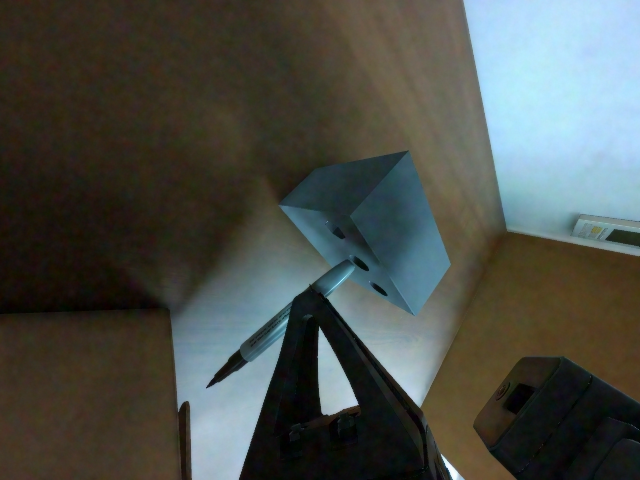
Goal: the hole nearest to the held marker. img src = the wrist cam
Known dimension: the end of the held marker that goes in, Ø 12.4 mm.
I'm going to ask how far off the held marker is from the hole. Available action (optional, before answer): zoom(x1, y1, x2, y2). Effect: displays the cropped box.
zoom(290, 230, 390, 330)
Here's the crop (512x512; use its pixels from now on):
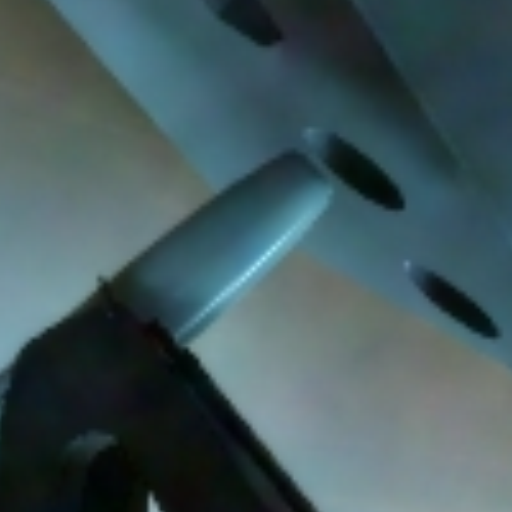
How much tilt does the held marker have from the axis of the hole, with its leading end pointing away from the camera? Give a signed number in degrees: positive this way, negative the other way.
-14
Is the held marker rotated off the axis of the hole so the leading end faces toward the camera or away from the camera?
Toward
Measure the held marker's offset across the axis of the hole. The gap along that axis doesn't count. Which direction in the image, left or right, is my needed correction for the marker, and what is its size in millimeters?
Right, 3.5 mm
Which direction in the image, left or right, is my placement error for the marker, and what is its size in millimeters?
Left, 3.5 mm
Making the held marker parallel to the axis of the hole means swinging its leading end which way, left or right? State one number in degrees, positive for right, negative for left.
-9
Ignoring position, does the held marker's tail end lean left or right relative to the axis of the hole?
Left
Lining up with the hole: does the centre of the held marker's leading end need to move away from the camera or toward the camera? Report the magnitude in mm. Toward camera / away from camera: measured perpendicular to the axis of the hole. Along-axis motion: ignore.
Unclear from this view: somewhere between 4.0 mm toward and 6.0 mm away. I'd look again from closer, or from another side.
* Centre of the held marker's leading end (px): (316, 168)
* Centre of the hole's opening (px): (353, 169)
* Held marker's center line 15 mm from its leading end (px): (222, 248)
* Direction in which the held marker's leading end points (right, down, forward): [0.75, -0.66, -0.03]
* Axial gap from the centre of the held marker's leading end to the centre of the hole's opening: 2.8 mm
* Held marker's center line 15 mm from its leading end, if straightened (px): (237, 262)
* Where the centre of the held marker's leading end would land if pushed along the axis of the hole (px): (330, 151)
